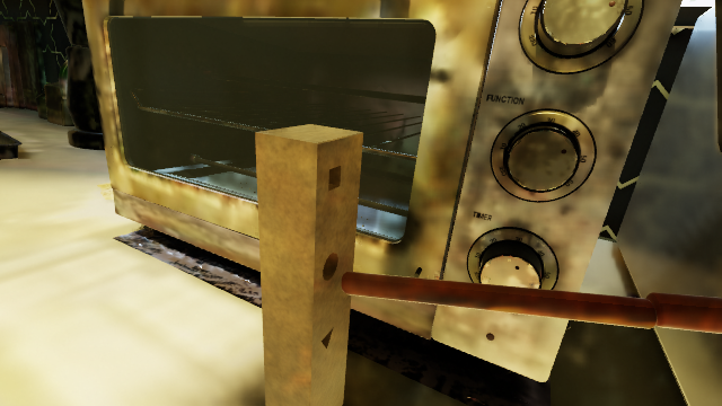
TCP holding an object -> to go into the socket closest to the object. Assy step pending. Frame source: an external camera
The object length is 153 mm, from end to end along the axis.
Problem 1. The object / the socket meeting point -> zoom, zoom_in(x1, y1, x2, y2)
zoom_in(260, 230, 430, 400)
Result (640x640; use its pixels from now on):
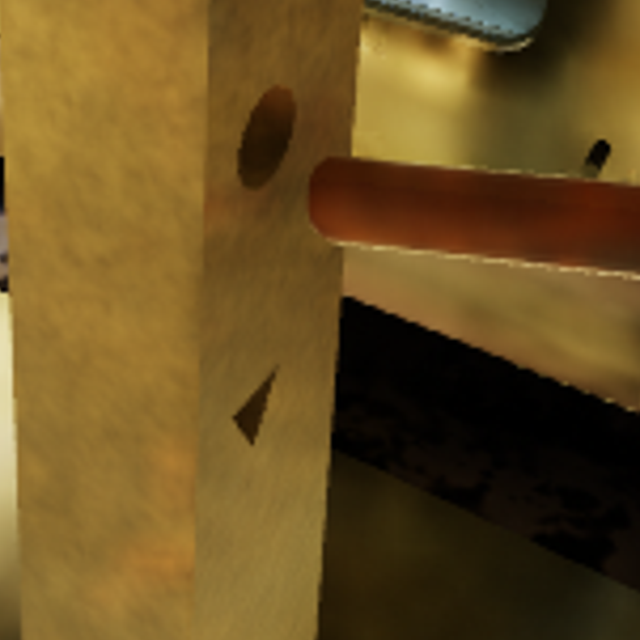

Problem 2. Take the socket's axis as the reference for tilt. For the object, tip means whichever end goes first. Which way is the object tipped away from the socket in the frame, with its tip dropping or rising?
dropping

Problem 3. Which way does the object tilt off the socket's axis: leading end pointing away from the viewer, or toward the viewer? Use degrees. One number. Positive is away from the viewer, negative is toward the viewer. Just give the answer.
-3

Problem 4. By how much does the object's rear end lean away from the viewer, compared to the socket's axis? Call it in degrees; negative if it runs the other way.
3

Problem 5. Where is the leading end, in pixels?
(317, 195)

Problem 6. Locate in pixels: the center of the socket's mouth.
(267, 137)

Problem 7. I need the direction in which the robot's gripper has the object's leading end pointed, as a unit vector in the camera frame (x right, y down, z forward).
[-0.95, -0.02, 0.30]

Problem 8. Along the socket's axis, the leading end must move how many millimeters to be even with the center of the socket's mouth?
8.3 mm

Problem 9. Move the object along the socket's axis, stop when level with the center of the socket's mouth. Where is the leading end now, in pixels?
(252, 171)
